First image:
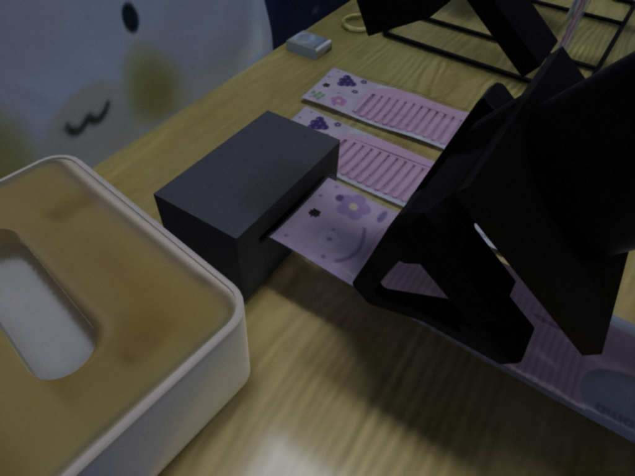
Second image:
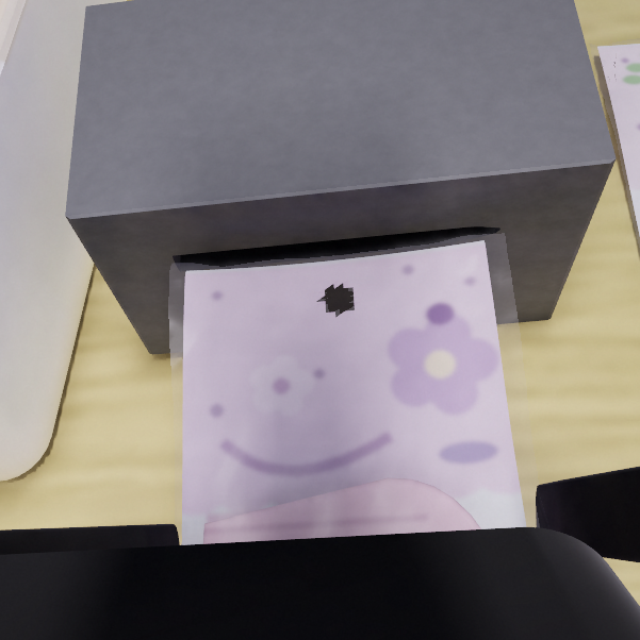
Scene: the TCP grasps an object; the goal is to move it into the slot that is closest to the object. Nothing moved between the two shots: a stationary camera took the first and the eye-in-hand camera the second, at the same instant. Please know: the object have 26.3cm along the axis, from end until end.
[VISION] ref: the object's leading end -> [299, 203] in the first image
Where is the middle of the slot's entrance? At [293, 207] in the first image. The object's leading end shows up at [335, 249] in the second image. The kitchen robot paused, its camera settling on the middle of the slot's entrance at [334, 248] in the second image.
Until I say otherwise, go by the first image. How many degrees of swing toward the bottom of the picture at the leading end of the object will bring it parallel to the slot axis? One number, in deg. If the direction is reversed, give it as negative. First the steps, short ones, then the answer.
Leading end at [299, 203]
50 mm back along its center line: [377, 242]
If it were straight, that would be at [377, 241]
The difference has a component of 0.8 px toward the bottom of the picture
At about 1.88 px/mm, that's 0.8 / 1.88 = 0.4 mm
Its tail end leans asin(0.4 / 50) = 0° that way
Answer: 0

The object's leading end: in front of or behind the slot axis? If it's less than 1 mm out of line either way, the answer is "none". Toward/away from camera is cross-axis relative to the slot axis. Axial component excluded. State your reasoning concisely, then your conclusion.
The first image: leading end at [299, 203], slot at [293, 207]
The second image: leading end at [335, 249], slot at [334, 248]
Let g be the gap along the axis, d the offset away from the first image's camera, and s the offset downward in the first image
s ≈ -3.3 mm
In the first image it looks 1.9 mm out along the axis: 0.91 g + 0.41 d = 1.9
In the second image it looks 0.1 mm across the axis (right is positive): 0.66 d - 0.75 s = 0.1
Solving: g = 3.7 mm, d = -3.6 mm
Answer: In front

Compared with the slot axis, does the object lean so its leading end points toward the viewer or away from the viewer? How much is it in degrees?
Toward, 1°
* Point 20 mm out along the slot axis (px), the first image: [323, 221]
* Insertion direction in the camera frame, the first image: [-0.84, -0.42, 0.34]
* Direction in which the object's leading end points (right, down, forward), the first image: [-0.84, -0.43, 0.32]
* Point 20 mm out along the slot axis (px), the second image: [340, 335]
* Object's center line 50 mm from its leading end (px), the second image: [355, 498]
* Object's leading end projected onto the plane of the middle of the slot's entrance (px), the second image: [333, 234]
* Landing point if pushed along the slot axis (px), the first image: [294, 201]
